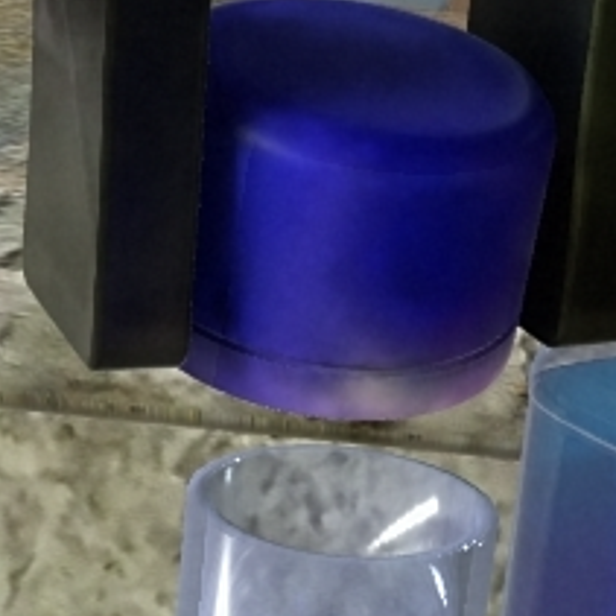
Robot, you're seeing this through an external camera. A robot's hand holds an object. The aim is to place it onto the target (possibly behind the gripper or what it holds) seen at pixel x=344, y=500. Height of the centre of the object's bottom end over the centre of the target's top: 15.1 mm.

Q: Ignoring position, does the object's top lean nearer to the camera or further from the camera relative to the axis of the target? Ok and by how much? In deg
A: nearer, 13°

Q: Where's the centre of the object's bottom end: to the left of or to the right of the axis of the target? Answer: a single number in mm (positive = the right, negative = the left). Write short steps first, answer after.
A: Lower end at (320, 313), target at (344, 500)
Gap along the axis ≈ 15.1 mm
Pushed straight on, it lands at (303, 489)
Its miss has a component of 41.9 px to the left
Scale that way ≈ 12.39 px/mm
Offset = 41.9 / 12.39 = 3.4 mm
=> -3.4

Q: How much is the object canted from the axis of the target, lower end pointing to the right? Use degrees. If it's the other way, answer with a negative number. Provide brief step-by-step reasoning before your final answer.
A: Lower end at (320, 313)
20 mm back along its center line: (360, 81)
If it were straight, that would be at (344, 61)
The difference has a component of 18.5 px to the right
At about 13.43 px/mm, that's 18.5 / 13.43 = 1.4 mm
Its top leans asin(1.4 / 20) = 4° that way, so its lower end points to the left
=> -4

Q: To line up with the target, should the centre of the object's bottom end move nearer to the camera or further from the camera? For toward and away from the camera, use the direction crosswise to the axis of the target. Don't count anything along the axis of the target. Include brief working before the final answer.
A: Lower end at (320, 313), target at (344, 500)
Gap along the axis ≈ 15.1 mm
Pushed straight on, it lands at (303, 489)
Its miss has a component of 6.6 px further from the camera
Scale that way ≈ 4.65 px/mm
Offset = 6.6 / 4.65 = 1.4 mm
=> nearer

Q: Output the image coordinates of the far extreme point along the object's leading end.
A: (333, 224)

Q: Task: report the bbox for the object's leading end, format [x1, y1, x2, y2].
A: [122, 219, 511, 422]

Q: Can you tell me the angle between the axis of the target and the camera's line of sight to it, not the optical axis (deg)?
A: 68°
